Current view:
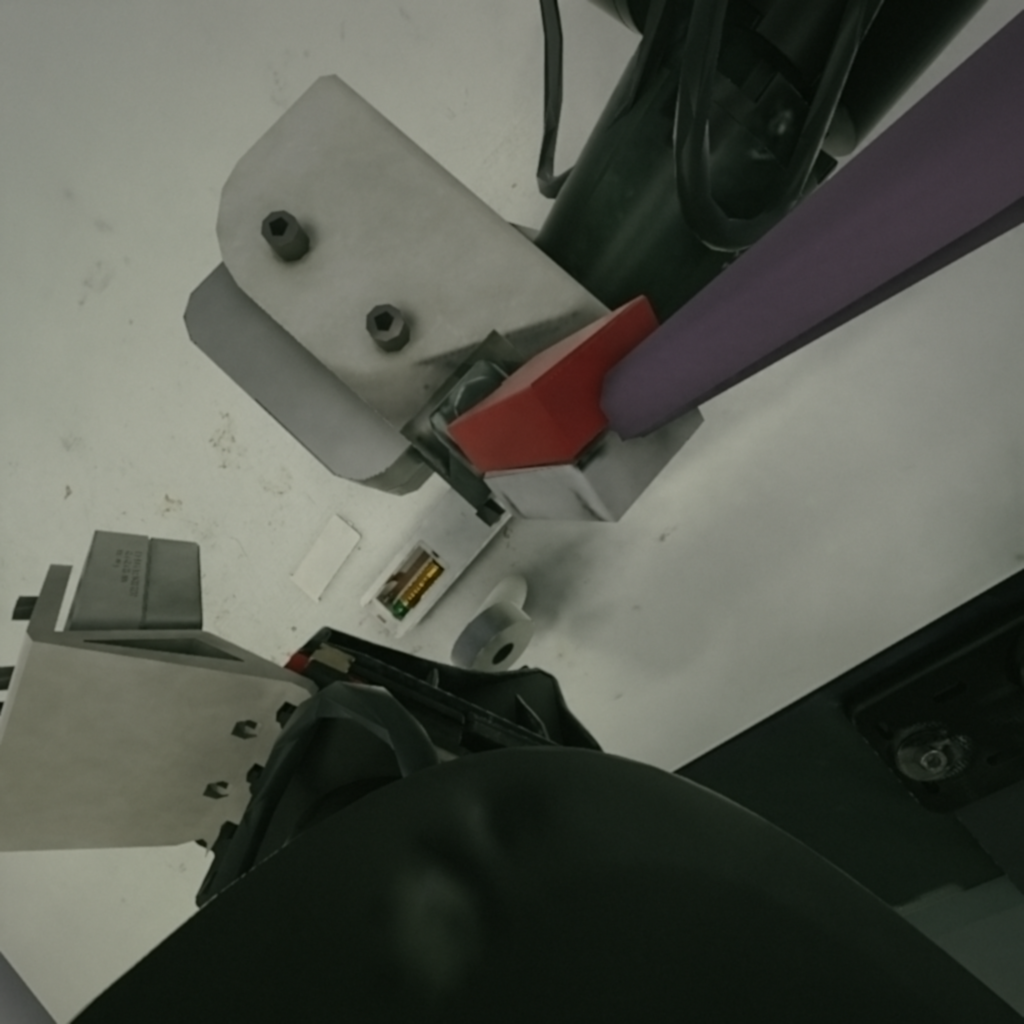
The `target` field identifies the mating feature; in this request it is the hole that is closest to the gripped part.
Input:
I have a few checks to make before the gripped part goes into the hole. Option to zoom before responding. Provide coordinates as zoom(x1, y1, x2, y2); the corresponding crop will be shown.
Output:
zoom(440, 600, 540, 700)
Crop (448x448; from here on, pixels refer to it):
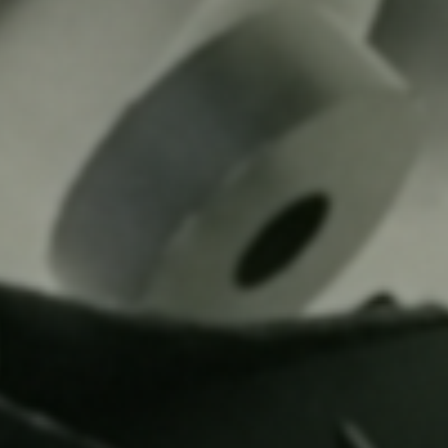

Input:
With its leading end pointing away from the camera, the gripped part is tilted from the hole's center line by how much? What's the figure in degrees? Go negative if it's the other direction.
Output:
-1

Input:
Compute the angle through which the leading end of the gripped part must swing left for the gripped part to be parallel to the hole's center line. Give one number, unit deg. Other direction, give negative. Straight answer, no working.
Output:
-1

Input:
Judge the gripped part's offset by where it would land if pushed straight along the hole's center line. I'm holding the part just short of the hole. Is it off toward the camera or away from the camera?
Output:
It's off away from the camera.

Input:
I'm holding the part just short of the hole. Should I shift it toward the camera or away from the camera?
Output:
I should shift it toward the camera.

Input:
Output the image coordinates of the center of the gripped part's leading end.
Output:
[351, 313]

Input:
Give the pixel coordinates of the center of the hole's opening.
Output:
[282, 241]

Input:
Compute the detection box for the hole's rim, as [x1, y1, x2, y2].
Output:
[234, 192, 329, 289]

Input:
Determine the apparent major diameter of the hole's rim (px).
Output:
128 px

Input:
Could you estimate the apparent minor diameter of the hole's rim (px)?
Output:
47 px

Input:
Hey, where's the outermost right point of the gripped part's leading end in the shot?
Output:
[381, 282]

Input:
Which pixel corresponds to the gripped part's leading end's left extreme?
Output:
[320, 346]

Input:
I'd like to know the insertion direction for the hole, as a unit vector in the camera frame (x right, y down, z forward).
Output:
[-0.65, -0.52, 0.55]

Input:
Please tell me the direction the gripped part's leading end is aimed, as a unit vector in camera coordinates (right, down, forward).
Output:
[-0.66, -0.52, 0.54]

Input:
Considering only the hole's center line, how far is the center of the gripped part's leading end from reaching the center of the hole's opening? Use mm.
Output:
8 mm

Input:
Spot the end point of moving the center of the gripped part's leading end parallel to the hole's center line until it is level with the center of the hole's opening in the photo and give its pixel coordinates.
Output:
[303, 260]
